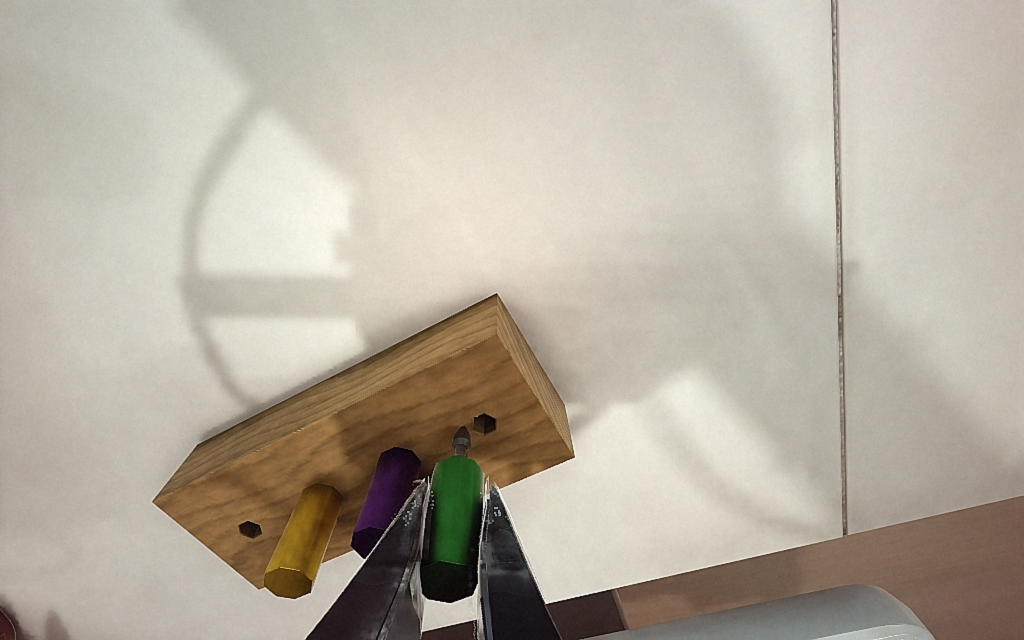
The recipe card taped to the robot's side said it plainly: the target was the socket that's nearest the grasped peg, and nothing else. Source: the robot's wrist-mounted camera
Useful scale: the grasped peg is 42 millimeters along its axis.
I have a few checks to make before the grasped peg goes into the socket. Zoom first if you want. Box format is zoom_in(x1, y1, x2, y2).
zoom_in(390, 370, 550, 530)
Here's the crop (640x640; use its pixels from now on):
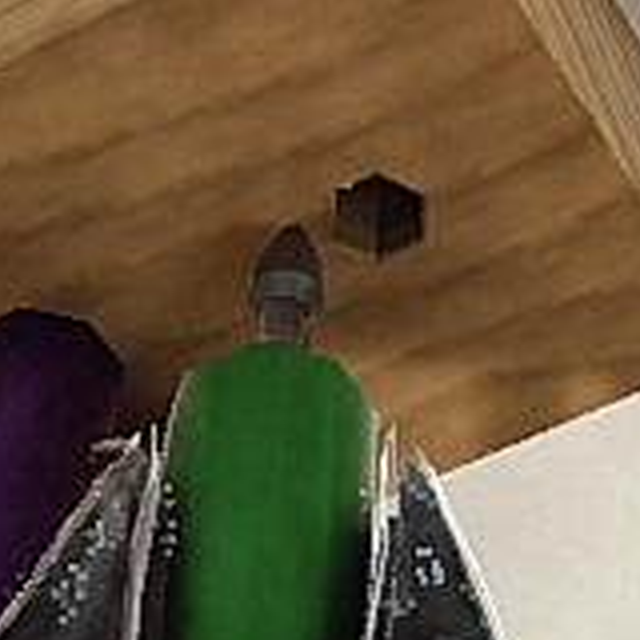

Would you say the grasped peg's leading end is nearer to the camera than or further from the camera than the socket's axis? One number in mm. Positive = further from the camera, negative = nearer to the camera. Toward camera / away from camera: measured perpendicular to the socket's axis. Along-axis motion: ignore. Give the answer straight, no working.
-1

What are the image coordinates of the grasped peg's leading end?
[293, 233]

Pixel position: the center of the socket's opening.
[376, 218]

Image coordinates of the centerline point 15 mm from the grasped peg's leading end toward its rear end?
[273, 406]

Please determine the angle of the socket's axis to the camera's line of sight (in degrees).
39

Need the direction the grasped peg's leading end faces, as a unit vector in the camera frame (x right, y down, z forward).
[-0.01, -0.45, 0.89]

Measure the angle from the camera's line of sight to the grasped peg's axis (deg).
39

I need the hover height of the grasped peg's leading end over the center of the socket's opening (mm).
4

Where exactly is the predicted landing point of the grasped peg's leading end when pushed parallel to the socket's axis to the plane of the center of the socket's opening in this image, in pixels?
[296, 196]

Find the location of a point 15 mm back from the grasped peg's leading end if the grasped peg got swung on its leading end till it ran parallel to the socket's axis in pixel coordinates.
[276, 406]
